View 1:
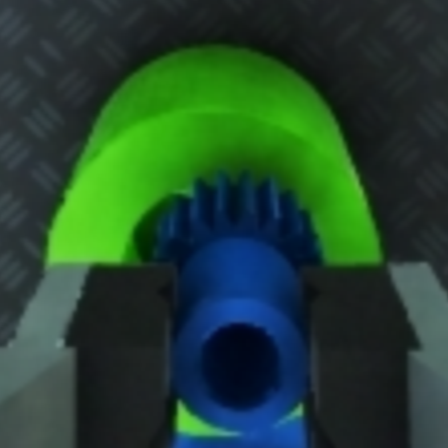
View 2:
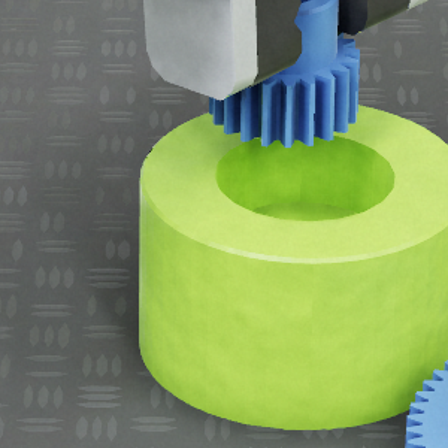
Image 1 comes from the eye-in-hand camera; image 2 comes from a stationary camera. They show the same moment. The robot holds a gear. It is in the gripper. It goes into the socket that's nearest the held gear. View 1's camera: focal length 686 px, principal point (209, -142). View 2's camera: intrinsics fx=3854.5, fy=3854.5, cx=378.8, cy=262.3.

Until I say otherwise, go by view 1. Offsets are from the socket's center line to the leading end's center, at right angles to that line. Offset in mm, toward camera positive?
7.8 mm
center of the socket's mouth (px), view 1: (213, 275)
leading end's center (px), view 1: (236, 249)
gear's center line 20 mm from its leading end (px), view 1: (239, 363)
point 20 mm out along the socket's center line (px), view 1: (209, 387)
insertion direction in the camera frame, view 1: [0.03, -0.04, 1.00]
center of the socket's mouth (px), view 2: (305, 175)
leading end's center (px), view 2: (283, 112)
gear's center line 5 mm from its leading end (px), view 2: (284, 82)
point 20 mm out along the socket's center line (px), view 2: (308, 56)
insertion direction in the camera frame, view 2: [-0.04, 0.86, 0.51]
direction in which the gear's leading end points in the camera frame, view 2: [-0.03, 0.86, 0.50]
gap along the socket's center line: 6.4 mm
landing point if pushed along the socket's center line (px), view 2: (282, 149)
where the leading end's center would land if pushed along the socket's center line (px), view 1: (236, 222)
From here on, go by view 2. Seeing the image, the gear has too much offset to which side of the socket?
The left
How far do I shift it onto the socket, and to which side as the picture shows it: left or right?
3.5 mm to the right
